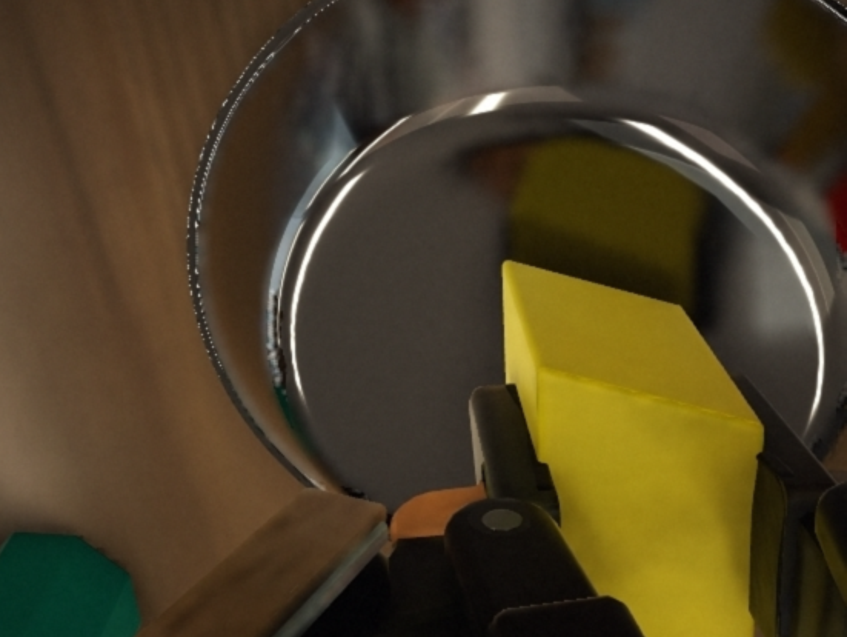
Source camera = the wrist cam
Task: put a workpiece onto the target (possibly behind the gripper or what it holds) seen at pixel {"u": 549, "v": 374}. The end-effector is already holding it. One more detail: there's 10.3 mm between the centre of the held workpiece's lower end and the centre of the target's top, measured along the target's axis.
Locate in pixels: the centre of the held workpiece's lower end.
(592, 401)

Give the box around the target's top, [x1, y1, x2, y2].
[279, 113, 845, 579]

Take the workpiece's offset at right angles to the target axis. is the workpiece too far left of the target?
no

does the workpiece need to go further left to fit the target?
yes

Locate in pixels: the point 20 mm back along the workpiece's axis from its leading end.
(617, 463)

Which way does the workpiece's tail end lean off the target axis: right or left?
Right

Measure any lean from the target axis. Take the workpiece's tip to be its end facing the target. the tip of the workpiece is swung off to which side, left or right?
left

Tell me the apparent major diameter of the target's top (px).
570

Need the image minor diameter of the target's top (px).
463

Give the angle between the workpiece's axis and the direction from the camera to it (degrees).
27

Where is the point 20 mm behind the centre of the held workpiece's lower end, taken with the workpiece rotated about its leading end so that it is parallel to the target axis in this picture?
(591, 484)

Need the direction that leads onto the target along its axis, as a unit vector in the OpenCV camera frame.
[0.18, -0.50, 0.85]

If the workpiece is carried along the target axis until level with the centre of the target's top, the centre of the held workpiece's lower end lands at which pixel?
(593, 363)

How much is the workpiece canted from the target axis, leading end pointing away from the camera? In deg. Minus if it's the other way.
11

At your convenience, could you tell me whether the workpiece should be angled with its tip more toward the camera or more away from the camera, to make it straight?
Toward

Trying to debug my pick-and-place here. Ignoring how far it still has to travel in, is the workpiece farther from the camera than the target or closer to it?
Closer

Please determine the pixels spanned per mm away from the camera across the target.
5.1

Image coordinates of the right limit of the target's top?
(844, 390)
